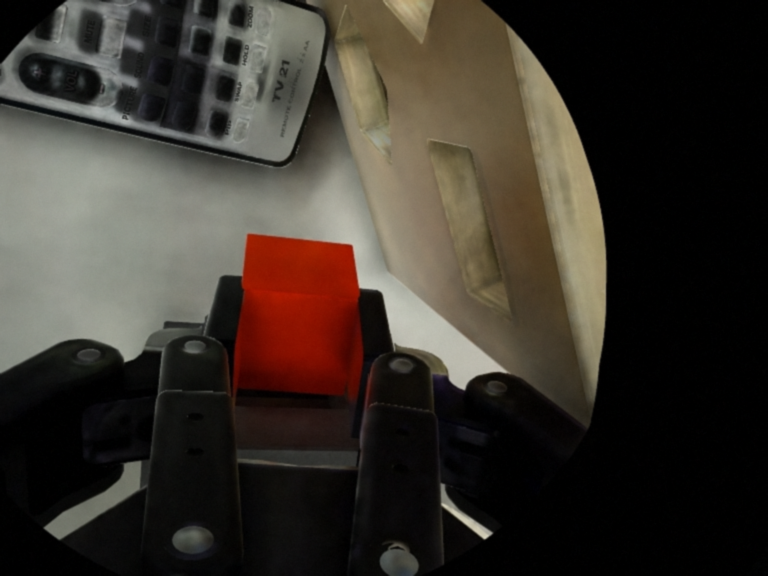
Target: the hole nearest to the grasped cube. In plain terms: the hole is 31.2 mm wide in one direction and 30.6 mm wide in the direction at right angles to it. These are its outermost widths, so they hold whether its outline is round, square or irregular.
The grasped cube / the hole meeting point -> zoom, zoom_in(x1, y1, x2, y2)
zoom_in(180, 200, 430, 450)
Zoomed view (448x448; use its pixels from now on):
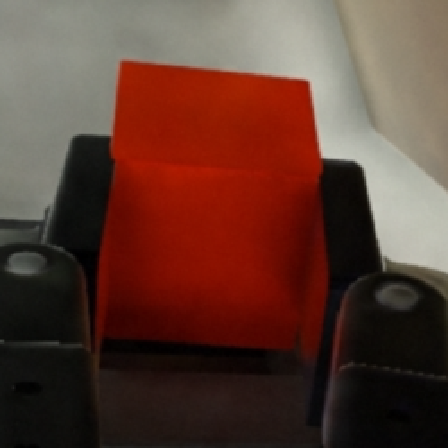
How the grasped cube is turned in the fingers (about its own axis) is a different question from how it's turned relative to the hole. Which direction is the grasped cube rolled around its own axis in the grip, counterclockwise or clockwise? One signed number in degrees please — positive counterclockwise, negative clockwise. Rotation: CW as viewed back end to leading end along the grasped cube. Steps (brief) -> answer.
Across its leading end, its midline runs from [99, 276] to [287, 292]
Square in the fingers, that would run from [99, 275] to [288, 293]
So it's rolled about 2° counterclockwise
Answer: 2
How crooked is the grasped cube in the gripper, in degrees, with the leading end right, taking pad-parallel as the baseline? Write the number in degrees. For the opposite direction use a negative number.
-2
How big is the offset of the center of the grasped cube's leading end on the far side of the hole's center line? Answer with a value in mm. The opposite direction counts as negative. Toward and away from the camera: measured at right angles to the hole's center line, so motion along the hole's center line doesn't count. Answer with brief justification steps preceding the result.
Leading end at [194, 284], hole at [191, 332]
Gap along the axis ≈ 8.9 mm
Pushed straight in, it lands at [189, 338]
Its miss has a component of 6.5 px to the near side
Scale that way ≈ 2.38 px/mm
Offset = 6.5 / 2.38 = 2.7 mm
Answer: -2.7
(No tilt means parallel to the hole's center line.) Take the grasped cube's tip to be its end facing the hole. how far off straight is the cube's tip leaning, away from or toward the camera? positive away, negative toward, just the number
+17°
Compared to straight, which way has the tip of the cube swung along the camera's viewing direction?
Away from the camera
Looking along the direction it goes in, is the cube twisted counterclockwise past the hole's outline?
No.
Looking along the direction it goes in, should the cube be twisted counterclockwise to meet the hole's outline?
Yes.
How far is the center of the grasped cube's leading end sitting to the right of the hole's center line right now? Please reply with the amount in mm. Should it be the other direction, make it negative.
-0.2
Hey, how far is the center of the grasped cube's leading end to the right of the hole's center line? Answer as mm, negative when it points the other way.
-0.2
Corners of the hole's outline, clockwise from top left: [89, 293], [271, 301], [305, 375], [95, 369]
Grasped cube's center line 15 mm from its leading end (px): [206, 202]
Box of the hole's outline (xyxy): [89, 293, 305, 375]
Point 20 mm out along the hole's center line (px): [204, 210]
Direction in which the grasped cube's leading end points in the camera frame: [-0.18, 0.85, 0.49]
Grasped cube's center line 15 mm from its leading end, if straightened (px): [204, 190]
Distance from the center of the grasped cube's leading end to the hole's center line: 2.7 mm
